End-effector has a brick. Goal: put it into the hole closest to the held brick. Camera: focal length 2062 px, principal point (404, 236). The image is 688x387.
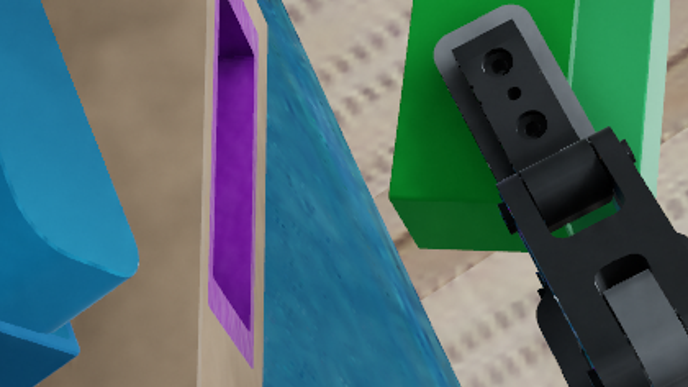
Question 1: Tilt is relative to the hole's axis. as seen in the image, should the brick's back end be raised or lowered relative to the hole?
it should be raised.
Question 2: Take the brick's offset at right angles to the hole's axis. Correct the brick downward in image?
Yes
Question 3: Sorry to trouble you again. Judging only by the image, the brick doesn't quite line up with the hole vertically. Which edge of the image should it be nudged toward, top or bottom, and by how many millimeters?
Bottom, 11.6 mm
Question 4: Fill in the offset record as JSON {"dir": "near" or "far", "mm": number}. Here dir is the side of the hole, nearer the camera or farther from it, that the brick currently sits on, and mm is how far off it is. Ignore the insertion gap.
{"dir": "far", "mm": 13.7}
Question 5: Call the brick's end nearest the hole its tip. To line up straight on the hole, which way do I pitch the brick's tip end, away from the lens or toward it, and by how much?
Toward the lens, 7.1°
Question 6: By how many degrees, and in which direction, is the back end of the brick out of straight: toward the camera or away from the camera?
7.1°, toward the camera
